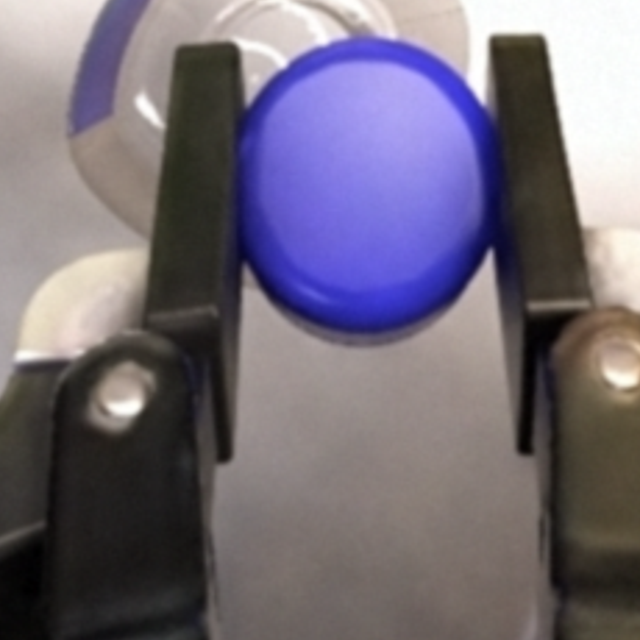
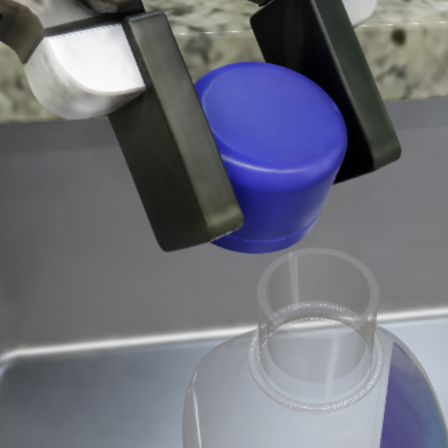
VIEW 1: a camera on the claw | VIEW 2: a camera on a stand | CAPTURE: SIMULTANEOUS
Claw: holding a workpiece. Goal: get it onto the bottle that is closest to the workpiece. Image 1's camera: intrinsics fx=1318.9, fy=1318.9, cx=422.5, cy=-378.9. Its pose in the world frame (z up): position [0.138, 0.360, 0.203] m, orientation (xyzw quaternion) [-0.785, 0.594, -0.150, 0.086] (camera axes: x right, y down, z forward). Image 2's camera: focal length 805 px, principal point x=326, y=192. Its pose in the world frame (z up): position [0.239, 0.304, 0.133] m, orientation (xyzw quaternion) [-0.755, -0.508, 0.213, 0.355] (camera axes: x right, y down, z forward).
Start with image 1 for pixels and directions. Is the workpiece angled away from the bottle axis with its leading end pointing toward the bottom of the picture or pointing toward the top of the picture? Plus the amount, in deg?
14.7° down
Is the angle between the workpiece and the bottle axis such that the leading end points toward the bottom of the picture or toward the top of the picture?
down
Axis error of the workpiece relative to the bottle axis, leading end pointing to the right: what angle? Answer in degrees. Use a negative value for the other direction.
4.8
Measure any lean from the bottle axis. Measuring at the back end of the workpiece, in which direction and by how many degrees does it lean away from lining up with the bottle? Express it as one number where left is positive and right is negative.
+4.8°
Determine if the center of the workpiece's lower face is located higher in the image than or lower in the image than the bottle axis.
lower
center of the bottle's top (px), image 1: x=295, y=81
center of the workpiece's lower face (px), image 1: x=364, y=207
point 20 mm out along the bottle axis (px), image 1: x=302, y=83
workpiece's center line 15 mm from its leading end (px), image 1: x=366, y=183
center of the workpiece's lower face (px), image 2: x=246, y=191
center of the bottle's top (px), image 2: x=318, y=290
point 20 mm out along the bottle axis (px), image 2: x=321, y=220
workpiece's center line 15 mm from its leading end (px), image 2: x=261, y=139
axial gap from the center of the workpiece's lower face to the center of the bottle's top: 21 mm
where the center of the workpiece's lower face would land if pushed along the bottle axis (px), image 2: x=248, y=266
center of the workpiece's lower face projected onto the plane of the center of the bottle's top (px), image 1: x=350, y=190
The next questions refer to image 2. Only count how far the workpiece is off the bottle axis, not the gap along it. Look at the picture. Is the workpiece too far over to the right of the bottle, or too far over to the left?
left
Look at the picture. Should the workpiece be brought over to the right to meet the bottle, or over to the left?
right
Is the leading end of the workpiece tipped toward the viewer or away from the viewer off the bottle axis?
away
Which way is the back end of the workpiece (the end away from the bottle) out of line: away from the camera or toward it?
Toward it
